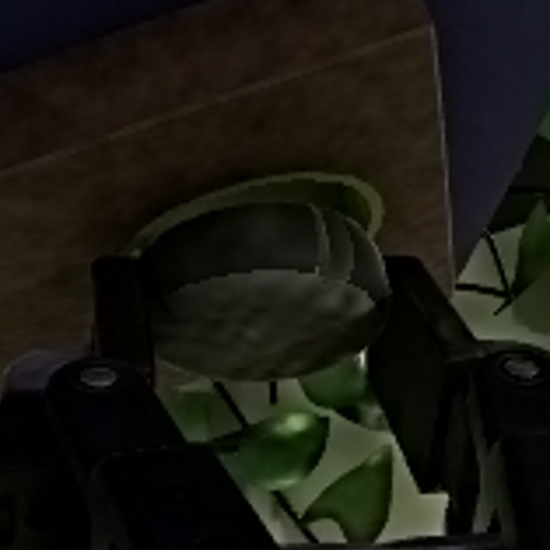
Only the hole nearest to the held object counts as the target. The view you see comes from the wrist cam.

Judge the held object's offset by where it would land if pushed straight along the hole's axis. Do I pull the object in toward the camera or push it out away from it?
Push it out away from the camera, 4 mm.
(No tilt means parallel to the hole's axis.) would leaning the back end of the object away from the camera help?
yes
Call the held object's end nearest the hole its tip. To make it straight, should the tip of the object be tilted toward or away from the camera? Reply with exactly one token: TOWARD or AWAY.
TOWARD
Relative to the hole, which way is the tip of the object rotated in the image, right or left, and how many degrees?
Right, 8 degrees
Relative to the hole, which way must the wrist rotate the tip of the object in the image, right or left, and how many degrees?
Left, 8 degrees
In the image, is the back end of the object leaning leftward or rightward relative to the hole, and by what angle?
Leftward, 8°
